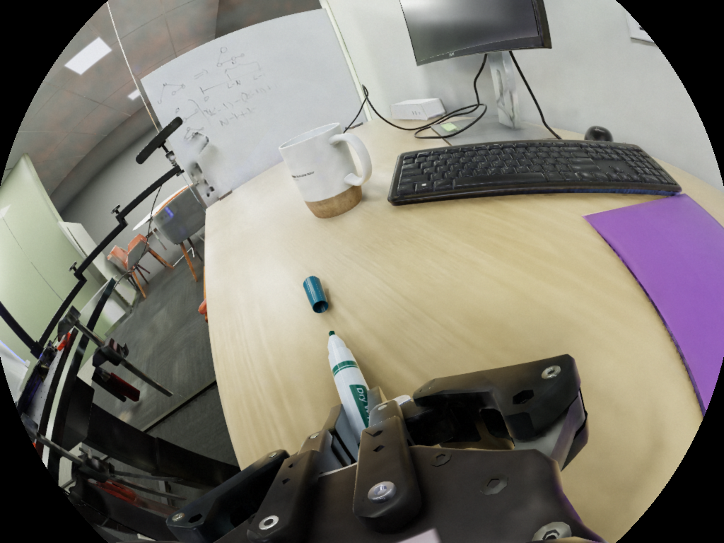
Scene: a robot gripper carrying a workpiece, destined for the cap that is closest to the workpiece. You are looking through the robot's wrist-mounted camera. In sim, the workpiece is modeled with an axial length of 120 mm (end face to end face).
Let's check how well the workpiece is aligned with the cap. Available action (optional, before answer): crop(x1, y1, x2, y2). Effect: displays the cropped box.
crop(270, 280, 370, 380)
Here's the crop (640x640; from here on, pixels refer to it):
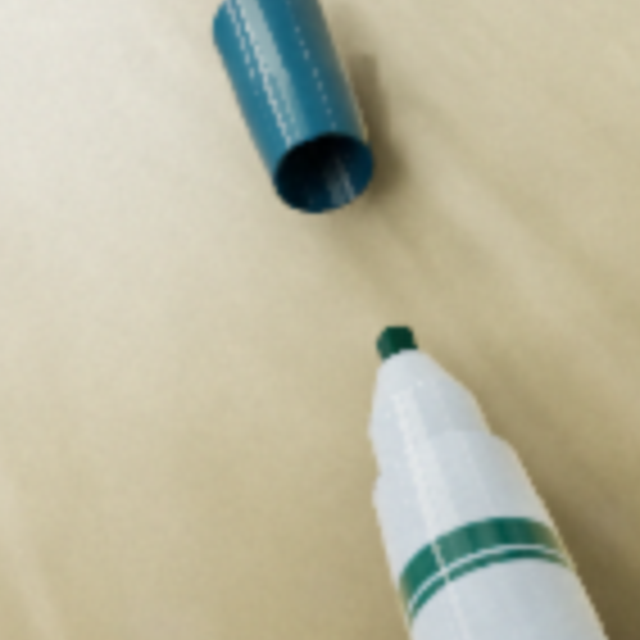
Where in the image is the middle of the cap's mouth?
(324, 173)
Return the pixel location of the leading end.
(387, 332)
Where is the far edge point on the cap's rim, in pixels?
(337, 207)
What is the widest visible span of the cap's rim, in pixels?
98 px
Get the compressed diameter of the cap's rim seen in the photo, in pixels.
73 px
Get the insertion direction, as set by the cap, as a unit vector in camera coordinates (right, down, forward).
[-0.36, -0.52, 0.77]
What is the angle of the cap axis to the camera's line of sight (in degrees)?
42.0 degrees
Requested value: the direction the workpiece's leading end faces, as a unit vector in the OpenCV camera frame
[-0.33, -0.49, 0.81]
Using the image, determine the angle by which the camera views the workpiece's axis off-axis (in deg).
45.0 degrees
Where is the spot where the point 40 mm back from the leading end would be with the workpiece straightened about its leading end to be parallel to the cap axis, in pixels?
(502, 607)
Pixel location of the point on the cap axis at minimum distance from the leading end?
(395, 354)
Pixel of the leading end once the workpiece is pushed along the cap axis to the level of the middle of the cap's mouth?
(317, 151)
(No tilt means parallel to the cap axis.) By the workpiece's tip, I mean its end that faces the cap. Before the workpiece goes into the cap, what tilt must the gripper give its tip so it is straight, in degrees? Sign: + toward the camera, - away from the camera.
+2.9°
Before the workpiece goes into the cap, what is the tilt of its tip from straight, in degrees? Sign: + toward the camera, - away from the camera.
-2.9°
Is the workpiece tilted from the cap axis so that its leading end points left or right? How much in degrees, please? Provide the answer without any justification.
Right, 1.5 degrees
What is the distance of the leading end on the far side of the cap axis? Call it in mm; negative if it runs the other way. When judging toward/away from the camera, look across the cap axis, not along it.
-4.1
